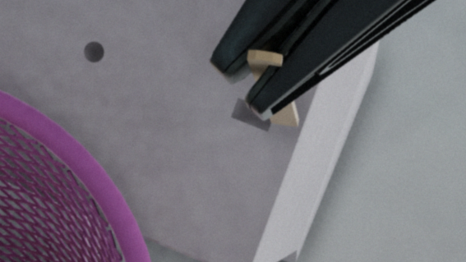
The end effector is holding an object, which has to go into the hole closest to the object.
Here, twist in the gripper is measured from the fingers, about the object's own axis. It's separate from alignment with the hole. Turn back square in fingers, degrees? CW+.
+35°
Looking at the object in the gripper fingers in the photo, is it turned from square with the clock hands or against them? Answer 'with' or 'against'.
against
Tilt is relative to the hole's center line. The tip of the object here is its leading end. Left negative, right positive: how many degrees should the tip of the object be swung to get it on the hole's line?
9°
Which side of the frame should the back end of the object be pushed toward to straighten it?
Left
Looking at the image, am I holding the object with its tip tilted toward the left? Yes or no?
Yes
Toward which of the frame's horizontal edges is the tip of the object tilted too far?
Toward the bottom edge
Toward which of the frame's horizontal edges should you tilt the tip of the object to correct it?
Toward the top edge
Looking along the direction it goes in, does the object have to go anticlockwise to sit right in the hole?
No
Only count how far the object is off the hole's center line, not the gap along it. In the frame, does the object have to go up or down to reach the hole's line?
It has to go up in the frame.
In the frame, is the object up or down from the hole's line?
It's down from the line in the frame.
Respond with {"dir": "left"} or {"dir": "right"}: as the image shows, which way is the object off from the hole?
{"dir": "right"}
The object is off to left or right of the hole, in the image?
Right
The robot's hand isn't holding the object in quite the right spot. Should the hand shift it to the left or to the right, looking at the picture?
It should shift it to the left.
